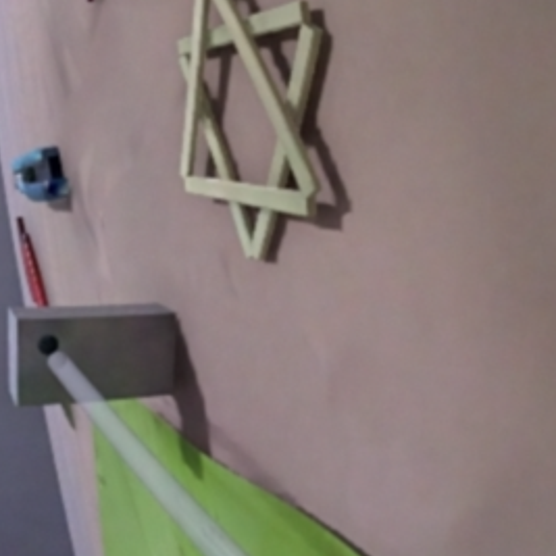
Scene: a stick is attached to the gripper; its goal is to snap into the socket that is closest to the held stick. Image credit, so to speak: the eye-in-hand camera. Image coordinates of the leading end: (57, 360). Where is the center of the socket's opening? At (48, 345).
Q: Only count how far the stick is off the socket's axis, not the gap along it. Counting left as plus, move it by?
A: 3 mm

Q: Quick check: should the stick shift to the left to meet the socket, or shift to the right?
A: It should shift to the left.

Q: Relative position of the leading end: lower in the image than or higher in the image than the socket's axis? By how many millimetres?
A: Lower, 5 mm

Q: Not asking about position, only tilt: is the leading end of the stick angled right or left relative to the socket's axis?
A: Left

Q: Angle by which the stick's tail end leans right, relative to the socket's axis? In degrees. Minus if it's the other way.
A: 7

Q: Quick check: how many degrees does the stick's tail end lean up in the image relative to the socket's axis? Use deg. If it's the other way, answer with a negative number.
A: -9

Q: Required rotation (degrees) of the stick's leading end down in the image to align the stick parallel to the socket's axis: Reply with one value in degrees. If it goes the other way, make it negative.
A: 9
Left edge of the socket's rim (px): (37, 345)
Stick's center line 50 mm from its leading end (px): (113, 428)
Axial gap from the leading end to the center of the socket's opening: 3 mm
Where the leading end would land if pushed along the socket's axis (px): (55, 358)
